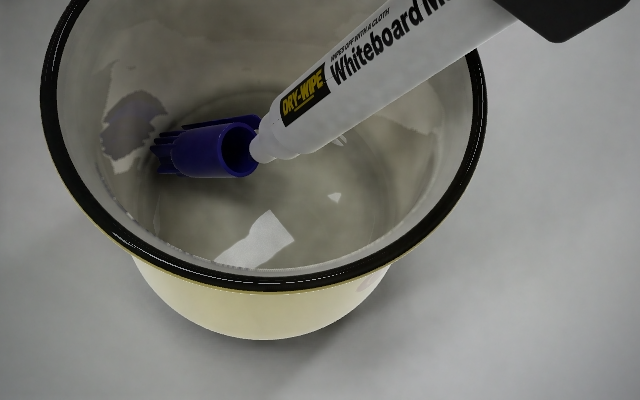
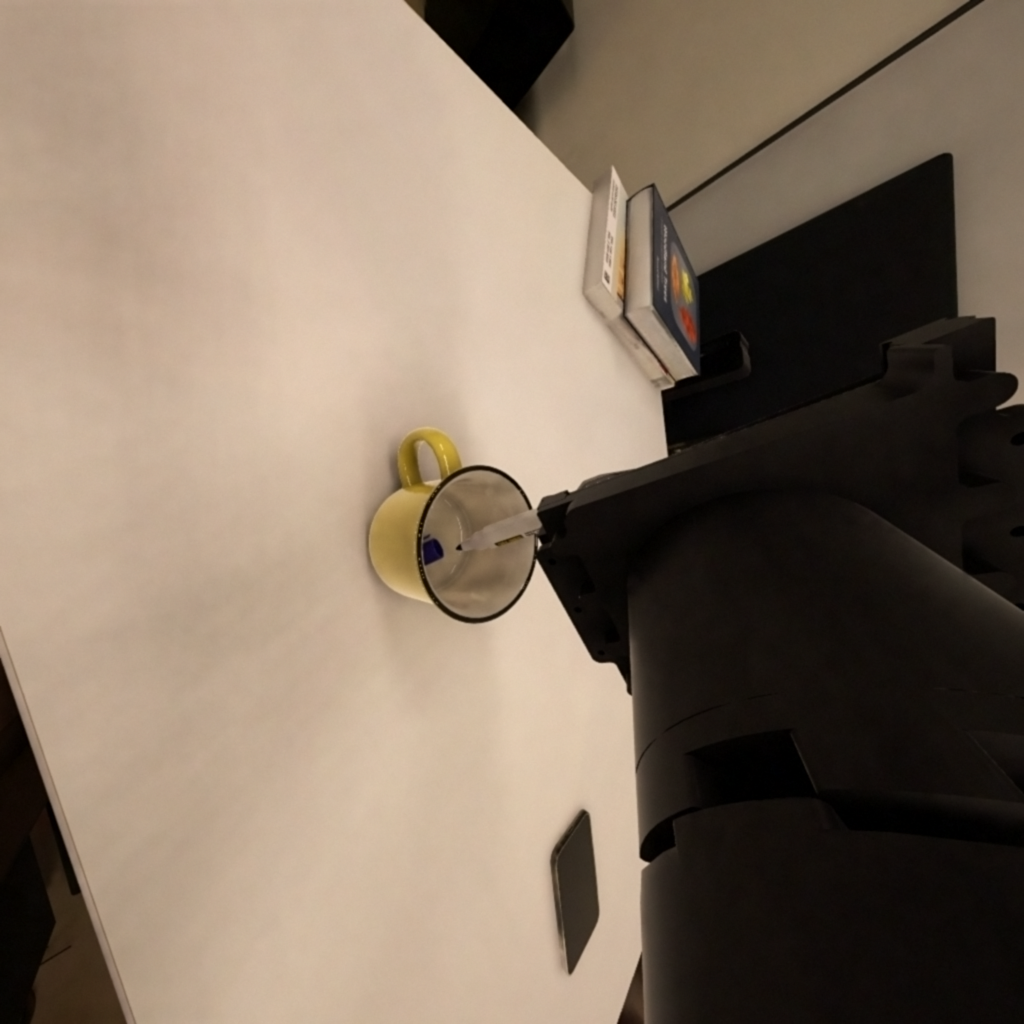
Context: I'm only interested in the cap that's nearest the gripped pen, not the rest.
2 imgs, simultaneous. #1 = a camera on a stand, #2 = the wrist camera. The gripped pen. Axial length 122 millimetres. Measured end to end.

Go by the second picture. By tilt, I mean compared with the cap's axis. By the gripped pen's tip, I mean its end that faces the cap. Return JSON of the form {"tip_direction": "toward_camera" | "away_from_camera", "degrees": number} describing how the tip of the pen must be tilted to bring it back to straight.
{"tip_direction": "toward_camera", "degrees": 19.8}
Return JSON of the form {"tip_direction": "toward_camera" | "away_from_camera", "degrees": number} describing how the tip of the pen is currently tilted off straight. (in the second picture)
{"tip_direction": "away_from_camera", "degrees": 19.8}
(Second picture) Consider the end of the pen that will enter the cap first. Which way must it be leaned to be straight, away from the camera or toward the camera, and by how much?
Toward the camera, 19.8°
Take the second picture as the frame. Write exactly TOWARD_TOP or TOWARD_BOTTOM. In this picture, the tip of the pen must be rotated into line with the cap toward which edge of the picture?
TOWARD_BOTTOM
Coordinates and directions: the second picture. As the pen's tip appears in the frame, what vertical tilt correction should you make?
Tip tilted down
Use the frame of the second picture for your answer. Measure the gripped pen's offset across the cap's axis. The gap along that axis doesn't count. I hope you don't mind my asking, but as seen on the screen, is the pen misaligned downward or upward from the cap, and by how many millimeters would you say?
Downward, 6 mm
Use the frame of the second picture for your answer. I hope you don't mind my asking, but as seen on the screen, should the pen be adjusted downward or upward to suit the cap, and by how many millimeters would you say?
Upward, 6 mm
